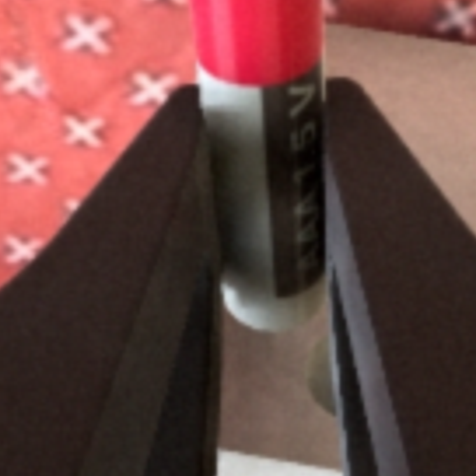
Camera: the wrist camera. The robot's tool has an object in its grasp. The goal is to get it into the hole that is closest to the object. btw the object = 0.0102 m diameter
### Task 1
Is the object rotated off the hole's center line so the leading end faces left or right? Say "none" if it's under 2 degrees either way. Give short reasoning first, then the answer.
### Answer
Leading end at (276, 292)
30 mm back along its center line: (259, 42)
If it were straight, that would be at (309, 63)
The difference has a component of 55.5 px left
At about 12.71 px/mm, that's 55.5 / 12.71 = 4.4 mm
Its back end leans asin(4.4 / 30) = 8° that way, so its leading end points right
So: Right

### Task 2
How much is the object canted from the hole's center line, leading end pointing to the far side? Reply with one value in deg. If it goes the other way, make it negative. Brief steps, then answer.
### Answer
Leading end at (276, 292)
30 mm back along its center line: (259, 42)
If it were straight, that would be at (309, 63)
The difference has a component of 14.7 px to the far side
At about 8.5 px/mm, that's 14.7 / 8.5 = 1.7 mm
Its back end leans asin(1.7 / 30) = 3° that way, so its leading end points to the near side
So: -3

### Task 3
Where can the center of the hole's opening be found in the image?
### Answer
(358, 374)

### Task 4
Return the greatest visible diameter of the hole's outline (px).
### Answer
109

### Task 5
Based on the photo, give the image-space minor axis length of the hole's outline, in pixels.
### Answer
92

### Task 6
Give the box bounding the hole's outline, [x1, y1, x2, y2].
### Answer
[304, 329, 412, 424]

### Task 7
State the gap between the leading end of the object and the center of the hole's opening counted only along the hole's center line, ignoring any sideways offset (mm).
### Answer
12.1

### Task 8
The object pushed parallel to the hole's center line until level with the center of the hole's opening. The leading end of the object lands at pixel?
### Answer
(266, 360)
